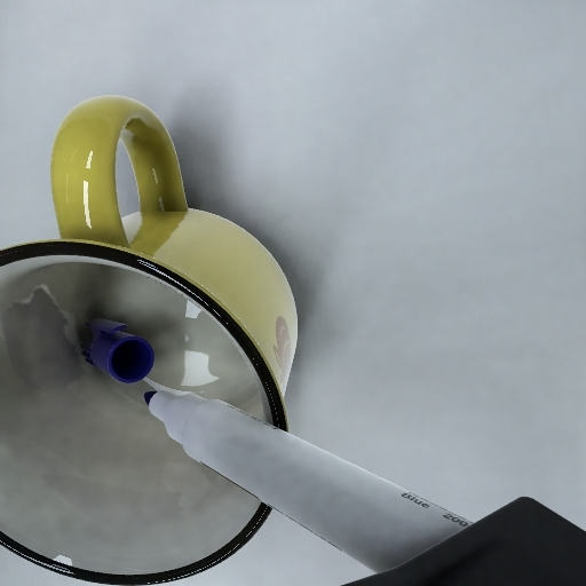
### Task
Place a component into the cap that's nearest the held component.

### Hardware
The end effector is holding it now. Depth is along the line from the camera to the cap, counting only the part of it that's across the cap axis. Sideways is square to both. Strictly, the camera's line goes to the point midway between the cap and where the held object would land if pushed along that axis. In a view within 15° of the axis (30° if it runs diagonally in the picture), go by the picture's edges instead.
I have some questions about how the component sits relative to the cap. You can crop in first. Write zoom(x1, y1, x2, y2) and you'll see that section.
zoom(40, 280, 210, 450)
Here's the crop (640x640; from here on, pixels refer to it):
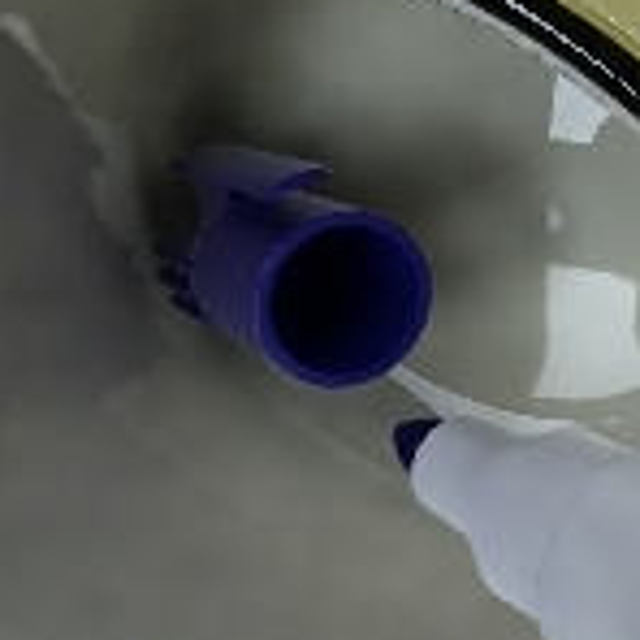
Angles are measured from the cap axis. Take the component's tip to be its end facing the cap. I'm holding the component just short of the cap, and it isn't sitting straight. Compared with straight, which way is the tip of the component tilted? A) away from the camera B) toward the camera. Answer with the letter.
B
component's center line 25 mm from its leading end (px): x=600, y=543
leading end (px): x=400, y=432
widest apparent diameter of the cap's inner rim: 156 px
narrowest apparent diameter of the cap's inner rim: 142 px
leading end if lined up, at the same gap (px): x=452, y=348
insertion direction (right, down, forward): [-0.58, -0.04, 0.81]
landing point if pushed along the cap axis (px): x=299, y=372
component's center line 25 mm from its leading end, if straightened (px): x=531, y=510
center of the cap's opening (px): x=346, y=299
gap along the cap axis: 26 mm
